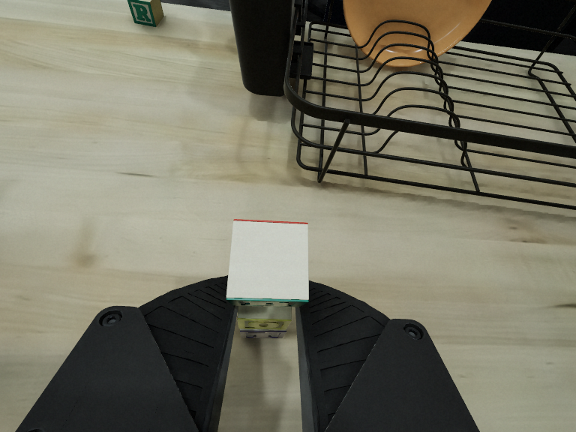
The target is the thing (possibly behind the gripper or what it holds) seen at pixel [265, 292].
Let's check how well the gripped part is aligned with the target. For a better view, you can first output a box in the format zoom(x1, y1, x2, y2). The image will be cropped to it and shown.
zoom(190, 190, 350, 350)
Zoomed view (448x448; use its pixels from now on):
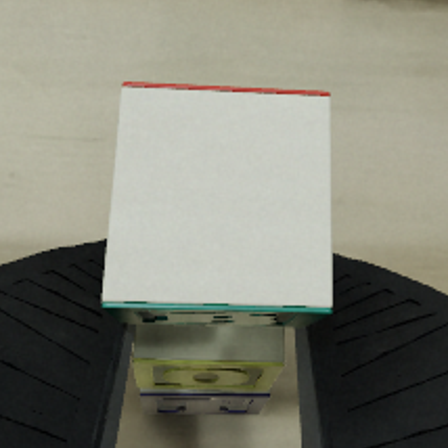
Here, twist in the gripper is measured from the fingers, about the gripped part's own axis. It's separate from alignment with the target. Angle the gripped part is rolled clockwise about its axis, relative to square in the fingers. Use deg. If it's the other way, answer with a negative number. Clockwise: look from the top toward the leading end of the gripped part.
-1
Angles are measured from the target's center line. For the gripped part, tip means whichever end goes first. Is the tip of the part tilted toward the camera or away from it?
away
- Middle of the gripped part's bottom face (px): [217, 231]
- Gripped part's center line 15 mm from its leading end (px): [219, 213]
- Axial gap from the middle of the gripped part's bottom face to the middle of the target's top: 32.5 mm
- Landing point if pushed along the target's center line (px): [208, 285]
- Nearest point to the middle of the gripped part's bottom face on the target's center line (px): [221, 231]
